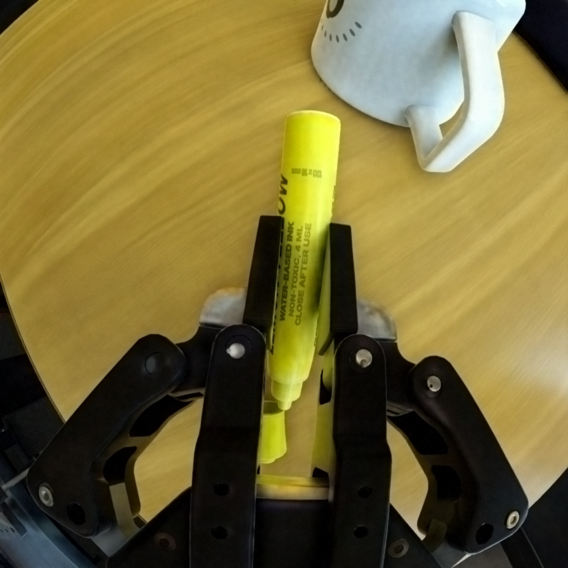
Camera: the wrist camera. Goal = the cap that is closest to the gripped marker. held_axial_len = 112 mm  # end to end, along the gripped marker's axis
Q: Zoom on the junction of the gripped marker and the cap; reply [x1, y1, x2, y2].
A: [230, 340, 340, 450]
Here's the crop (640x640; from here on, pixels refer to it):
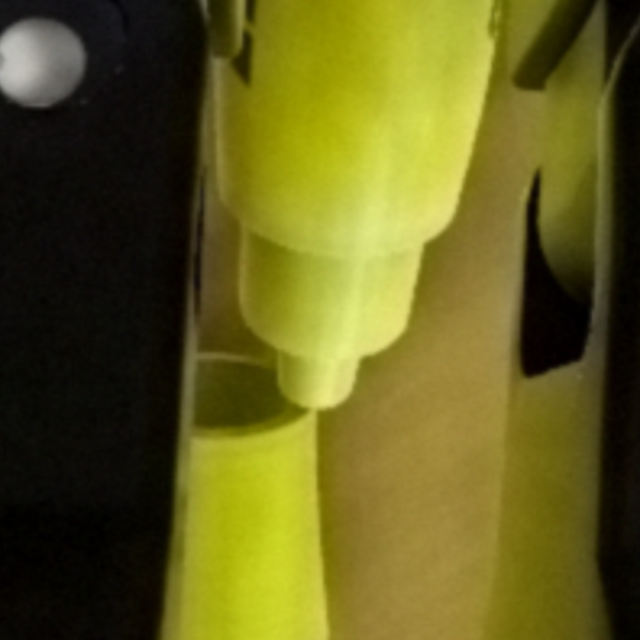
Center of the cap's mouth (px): (210, 392)
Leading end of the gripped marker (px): (312, 406)
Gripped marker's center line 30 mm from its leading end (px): (353, 49)
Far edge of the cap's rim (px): (213, 359)
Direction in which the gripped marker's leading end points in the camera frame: [-0.09, 0.96, 0.26]
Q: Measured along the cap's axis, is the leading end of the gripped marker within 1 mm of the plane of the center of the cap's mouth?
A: Yes
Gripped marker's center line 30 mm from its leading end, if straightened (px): (323, 7)
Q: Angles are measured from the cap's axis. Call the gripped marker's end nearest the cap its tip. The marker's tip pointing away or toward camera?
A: away
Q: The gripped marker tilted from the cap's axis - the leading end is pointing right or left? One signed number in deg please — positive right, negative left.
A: -3.2
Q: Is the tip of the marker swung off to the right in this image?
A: No.
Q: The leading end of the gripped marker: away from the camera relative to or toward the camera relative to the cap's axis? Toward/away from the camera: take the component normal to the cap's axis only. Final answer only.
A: Toward
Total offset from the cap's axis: 8.2 mm
